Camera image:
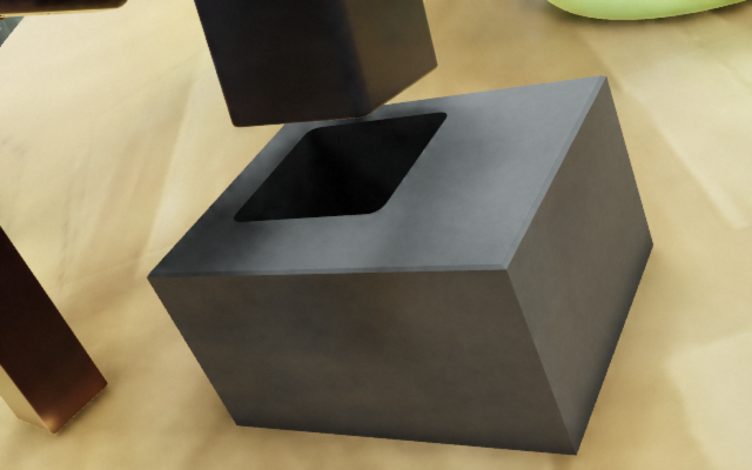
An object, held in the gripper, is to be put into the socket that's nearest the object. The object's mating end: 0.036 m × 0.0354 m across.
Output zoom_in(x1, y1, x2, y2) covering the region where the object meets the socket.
zoom_in(110, 0, 560, 450)
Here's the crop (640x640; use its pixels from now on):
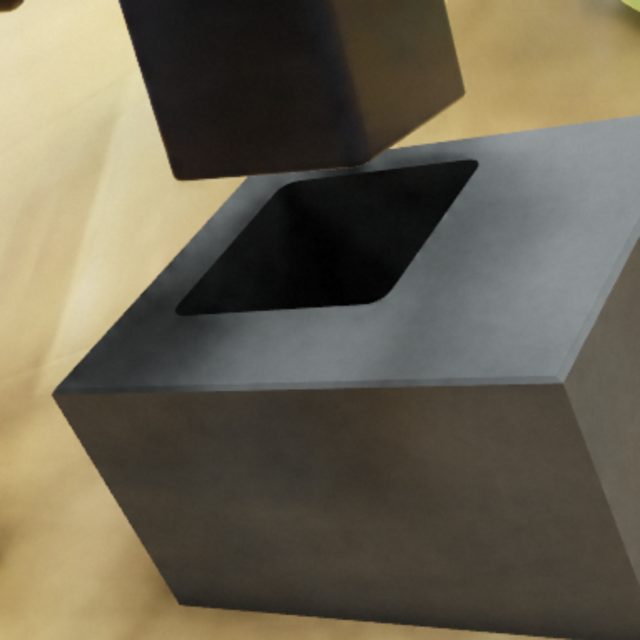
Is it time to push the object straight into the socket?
Not yet. Swing the object's tail end 9° left and 8° closer to the camera, pivoting on its lower end. Shift the object 5.5 mm left and 6.8 mm closer to the camera. Then guide it straight in.
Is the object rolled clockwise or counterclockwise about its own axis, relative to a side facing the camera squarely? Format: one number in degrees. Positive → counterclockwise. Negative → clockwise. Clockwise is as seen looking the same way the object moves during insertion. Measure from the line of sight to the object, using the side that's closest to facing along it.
-35
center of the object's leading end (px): (323, 138)
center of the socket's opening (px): (327, 236)
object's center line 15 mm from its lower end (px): (299, 43)
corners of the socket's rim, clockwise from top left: (284, 182), (484, 157), (382, 303), (167, 316)
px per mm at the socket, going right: 6.5
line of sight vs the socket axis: 65°
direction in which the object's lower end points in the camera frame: [0.23, 0.91, 0.36]
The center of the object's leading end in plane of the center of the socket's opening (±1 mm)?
no
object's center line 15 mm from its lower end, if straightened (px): (285, 51)
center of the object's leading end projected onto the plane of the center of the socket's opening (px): (352, 205)
